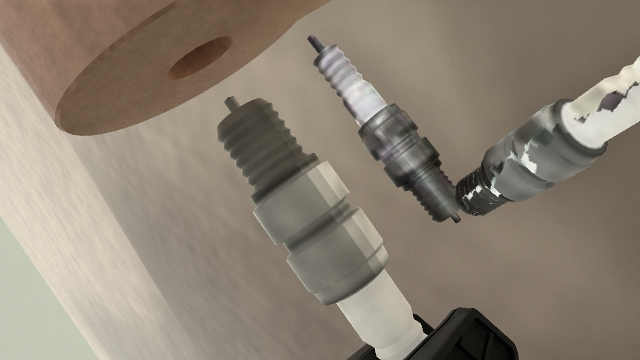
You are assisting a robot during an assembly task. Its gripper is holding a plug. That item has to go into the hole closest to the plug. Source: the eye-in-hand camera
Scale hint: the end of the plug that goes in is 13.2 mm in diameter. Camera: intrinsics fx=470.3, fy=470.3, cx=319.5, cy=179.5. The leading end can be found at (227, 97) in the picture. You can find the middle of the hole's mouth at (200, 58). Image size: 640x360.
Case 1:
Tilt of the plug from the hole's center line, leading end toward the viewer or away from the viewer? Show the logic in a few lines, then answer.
If it were straight, the plug would be seen about 80° from end-on
It's seen about 75° from end-on
Its rear end leans 80 - 75 = 5° toward the viewer, so its leading end points away from the viewer
Answer: Away
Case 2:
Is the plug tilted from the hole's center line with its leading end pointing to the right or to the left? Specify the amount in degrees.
Left, 2°
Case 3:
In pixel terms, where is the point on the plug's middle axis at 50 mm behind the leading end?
(370, 298)
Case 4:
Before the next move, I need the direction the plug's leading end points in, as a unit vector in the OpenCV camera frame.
[-0.58, -0.82, 0.00]
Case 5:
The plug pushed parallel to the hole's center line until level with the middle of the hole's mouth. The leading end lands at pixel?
(202, 58)
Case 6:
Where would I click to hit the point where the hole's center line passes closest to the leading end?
(226, 98)
